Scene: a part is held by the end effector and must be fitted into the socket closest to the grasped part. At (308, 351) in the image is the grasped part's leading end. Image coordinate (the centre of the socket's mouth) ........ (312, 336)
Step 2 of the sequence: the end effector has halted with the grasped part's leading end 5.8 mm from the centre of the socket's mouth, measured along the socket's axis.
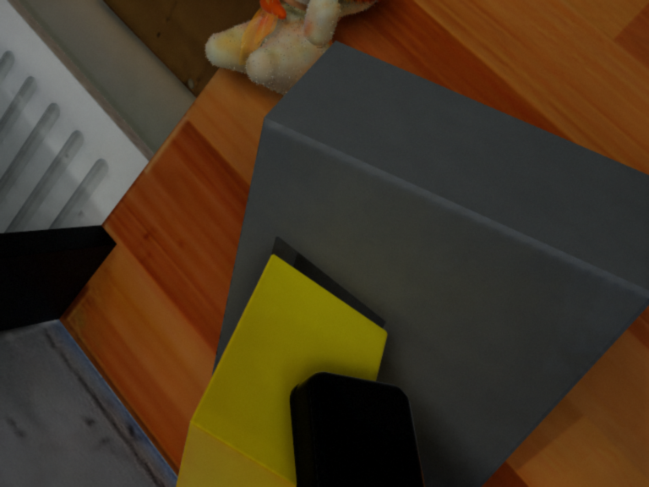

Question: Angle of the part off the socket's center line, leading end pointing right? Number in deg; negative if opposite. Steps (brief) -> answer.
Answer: Leading end at (308, 351)
30 mm back along its center line: (265, 472)
If it were straight, that would be at (245, 468)
The difference has a component of 19.5 px right
At about 5.46 px/mm, that's 19.5 / 5.46 = 3.6 mm
Its rear end leans asin(3.6 / 30) = 7° that way, so its leading end points left
Final answer: -7

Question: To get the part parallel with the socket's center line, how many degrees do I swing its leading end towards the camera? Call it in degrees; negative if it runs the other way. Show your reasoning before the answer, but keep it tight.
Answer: If it were straight, the part would be seen about 54° from end-on
It's seen about 51° from end-on
Its rear end leans 54 - 51 = 3° closer to the camera, so its leading end points farther from the camera
Final answer: 3

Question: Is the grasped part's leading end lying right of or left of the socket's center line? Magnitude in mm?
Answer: Right, 1.0 mm

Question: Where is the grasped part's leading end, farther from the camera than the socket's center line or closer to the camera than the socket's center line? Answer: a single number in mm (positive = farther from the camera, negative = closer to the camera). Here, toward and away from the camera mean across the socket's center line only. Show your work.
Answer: Leading end at (308, 351), socket at (312, 336)
Gap along the axis ≈ 5.8 mm
Pushed straight in, it lands at (319, 332)
Its miss has a component of 6.4 px closer to the camera
Scale that way ≈ 2.76 px/mm
Offset = 6.4 / 2.76 = 2.3 mm
Final answer: -2.3

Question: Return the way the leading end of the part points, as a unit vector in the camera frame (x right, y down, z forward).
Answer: [0.25, -0.62, 0.75]

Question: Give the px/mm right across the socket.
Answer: 4.5

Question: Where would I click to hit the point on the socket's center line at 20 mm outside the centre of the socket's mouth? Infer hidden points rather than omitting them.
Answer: (274, 404)
